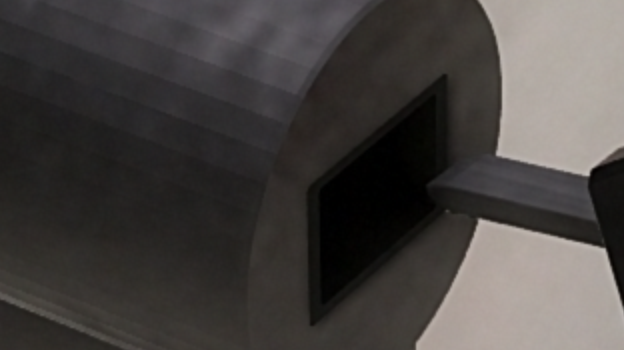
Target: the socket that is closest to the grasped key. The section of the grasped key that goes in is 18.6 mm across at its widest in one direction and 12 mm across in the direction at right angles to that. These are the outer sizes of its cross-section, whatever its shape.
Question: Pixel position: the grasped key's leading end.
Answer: (442, 176)

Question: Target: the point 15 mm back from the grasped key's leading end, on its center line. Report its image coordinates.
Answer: (569, 206)

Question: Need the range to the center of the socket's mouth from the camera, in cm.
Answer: 47.2 cm

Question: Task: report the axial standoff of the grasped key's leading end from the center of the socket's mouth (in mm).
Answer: 2 mm

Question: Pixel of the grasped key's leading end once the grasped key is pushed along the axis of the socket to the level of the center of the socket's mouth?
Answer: (430, 172)

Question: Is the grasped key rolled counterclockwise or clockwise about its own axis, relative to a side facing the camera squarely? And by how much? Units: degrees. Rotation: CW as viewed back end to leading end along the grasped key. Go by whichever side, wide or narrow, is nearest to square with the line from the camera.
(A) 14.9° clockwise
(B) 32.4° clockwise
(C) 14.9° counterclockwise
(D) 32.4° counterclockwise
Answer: D

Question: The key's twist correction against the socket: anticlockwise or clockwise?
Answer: The twist correction is anticlockwise.

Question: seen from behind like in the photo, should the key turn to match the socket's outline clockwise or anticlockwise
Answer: anticlockwise

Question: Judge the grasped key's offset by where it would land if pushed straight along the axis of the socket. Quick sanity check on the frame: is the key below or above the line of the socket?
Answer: Above

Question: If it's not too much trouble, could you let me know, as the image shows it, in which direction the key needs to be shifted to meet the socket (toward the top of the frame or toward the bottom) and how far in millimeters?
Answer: Toward the bottom of the frame, 4 mm

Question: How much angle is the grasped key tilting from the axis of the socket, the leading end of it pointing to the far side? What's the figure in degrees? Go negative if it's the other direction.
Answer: 5.5

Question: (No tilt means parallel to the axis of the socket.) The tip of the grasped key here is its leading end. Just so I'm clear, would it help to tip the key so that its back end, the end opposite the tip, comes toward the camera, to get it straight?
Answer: No

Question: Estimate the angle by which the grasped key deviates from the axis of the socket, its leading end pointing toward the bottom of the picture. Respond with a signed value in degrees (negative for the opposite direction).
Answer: 6.1

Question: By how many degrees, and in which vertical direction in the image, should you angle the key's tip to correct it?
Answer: 6.1° up

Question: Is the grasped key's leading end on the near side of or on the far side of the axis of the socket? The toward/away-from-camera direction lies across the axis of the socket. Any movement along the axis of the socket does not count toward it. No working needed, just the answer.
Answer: far side
